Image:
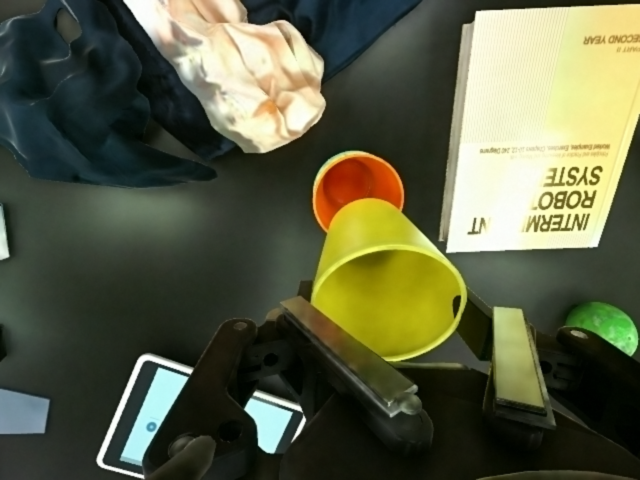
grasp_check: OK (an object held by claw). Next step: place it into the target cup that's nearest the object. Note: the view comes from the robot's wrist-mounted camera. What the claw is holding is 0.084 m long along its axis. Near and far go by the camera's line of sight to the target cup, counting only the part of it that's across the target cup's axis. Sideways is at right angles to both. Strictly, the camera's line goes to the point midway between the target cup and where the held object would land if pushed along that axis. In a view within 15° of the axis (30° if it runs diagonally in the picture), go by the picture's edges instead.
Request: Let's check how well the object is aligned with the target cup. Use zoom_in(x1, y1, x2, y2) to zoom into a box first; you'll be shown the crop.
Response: zoom_in(210, 90, 490, 370)
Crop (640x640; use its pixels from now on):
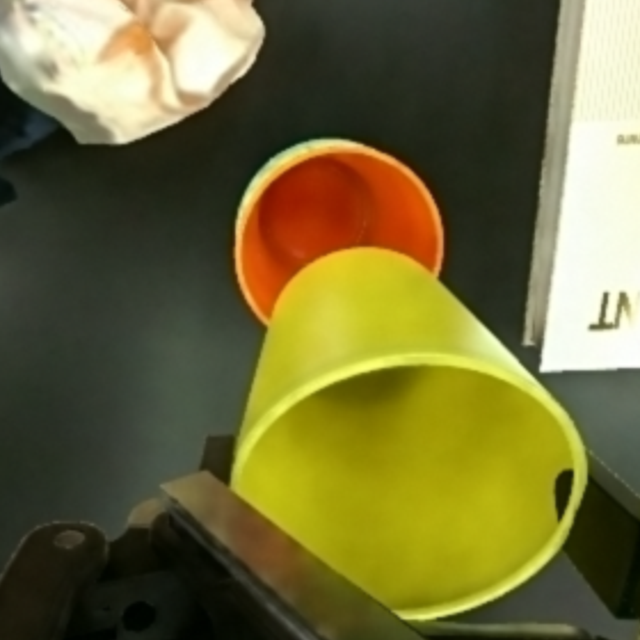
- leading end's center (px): [357, 323]
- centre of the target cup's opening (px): [339, 254]
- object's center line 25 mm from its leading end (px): [367, 364]
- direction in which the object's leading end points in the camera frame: [0.02, -0.50, 0.86]
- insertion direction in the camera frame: [-0.02, -0.35, 0.94]
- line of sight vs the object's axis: 30°
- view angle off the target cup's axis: 15°
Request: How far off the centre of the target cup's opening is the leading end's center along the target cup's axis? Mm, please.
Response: Unclear at this size: about 26 to 52 mm. A closer look would settle it.
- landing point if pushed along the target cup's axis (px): [340, 291]
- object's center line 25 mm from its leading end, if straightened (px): [371, 350]
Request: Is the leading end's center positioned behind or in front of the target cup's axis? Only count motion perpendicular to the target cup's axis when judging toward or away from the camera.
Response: behind
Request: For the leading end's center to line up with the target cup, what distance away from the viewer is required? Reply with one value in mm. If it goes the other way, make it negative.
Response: -12.9
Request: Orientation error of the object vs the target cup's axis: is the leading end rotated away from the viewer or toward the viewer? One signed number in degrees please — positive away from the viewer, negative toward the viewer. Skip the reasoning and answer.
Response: -8
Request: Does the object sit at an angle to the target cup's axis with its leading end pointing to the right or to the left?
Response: right
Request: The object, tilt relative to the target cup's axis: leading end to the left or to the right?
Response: right
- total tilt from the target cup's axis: 10°
